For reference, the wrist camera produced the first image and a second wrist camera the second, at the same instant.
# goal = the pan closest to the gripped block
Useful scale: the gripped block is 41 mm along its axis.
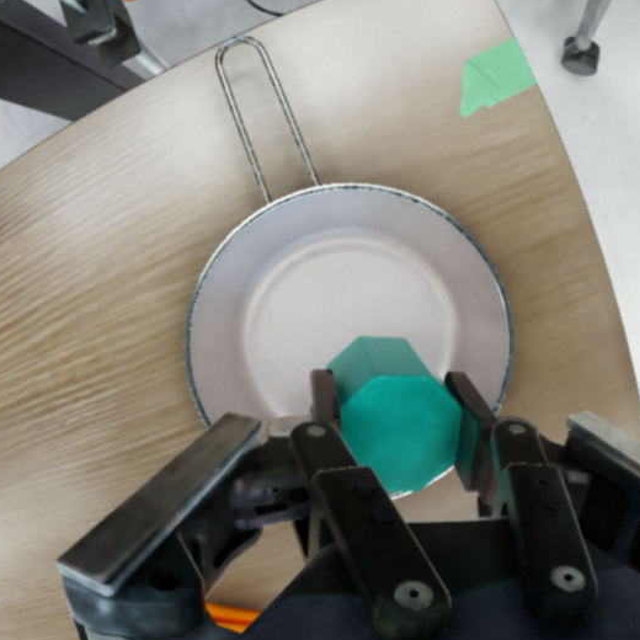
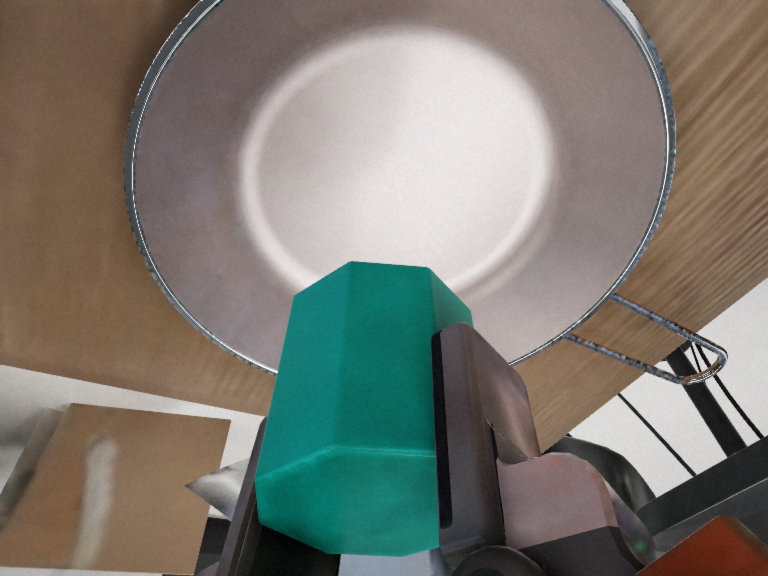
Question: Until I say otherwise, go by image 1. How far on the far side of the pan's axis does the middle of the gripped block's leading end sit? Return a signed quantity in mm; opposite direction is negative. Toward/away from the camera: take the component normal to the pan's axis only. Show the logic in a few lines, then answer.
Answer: Image 1: leading end at [378, 386], pan at [351, 356]
Image 2: leading end at [379, 327], pan at [404, 239]
Let g be the gap along the axis, d the offset away from image 1's camera, and s the offset to the right in image 1
s ≈ 6.8 mm
In image 1 it looks 12.2 mm out along the axis: 0.25 g + 0.97 d - 0.06 s = 12.2
In image 2 it looks 18.2 mm out along the axis: 0.6 g - 0.56 d + 0.57 s = 18.2
Solving: g = 29.0 mm, d = 5.5 mm
Answer: 5.5
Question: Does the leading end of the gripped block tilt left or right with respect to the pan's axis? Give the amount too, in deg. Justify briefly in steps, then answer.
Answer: Leading end at [378, 386]
30 mm back along its center line: [392, 421]
If it were straight, that would be at [387, 416]
The difference has a component of 3.8 px right
At about 3.33 px/mm, that's 3.8 / 3.33 = 1.1 mm
Its rear end leans asin(1.1 / 30) = 2° that way, so its leading end points left
Answer: 2 deg left
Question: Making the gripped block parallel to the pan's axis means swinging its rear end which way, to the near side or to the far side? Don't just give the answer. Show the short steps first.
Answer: If it were straight, the gripped block would be seen about 18° from end-on
It's seen about 23° from end-on
Its rear end leans 23 - 18 = 5° to the far side, so its leading end points to the near side
Answer: Near side
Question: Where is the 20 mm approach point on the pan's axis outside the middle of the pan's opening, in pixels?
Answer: [354, 369]
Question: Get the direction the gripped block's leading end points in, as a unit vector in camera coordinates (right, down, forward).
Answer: [0.02, -0.26, 0.97]
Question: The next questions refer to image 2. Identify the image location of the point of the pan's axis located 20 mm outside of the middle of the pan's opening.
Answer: [413, 290]
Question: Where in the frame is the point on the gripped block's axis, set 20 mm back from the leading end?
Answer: [378, 403]
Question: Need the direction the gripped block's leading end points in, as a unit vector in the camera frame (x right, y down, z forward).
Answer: [0.01, -0.66, 0.75]
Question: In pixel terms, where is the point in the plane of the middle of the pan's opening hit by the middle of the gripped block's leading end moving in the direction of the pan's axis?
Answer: [372, 247]
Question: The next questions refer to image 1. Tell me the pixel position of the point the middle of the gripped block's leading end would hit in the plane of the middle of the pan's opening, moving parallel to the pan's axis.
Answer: [371, 364]
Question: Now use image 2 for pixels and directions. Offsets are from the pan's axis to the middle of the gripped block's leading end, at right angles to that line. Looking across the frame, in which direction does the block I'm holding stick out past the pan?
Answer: To the left.
